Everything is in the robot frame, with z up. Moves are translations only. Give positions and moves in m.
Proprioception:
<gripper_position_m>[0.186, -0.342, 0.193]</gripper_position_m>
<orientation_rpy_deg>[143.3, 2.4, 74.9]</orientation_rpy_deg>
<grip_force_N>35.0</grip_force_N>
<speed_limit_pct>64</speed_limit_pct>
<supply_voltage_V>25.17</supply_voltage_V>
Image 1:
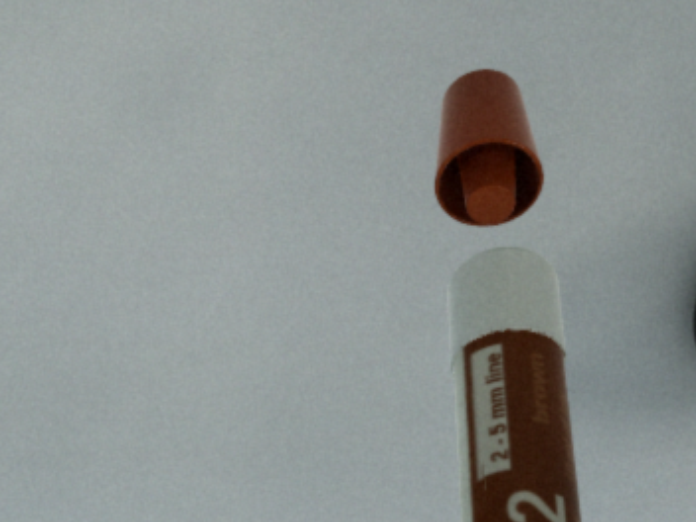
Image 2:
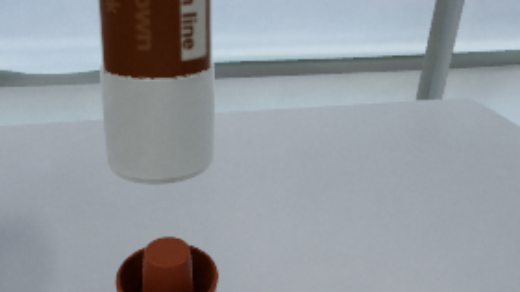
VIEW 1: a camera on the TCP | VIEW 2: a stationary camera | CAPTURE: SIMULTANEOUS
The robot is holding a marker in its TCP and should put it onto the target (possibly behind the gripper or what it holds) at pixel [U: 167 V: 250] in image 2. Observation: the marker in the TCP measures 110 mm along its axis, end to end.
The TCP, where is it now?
[0.186, -0.342, 0.193]

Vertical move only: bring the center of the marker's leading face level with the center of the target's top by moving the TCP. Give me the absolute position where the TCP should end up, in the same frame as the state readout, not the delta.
[0.186, -0.342, 0.175]
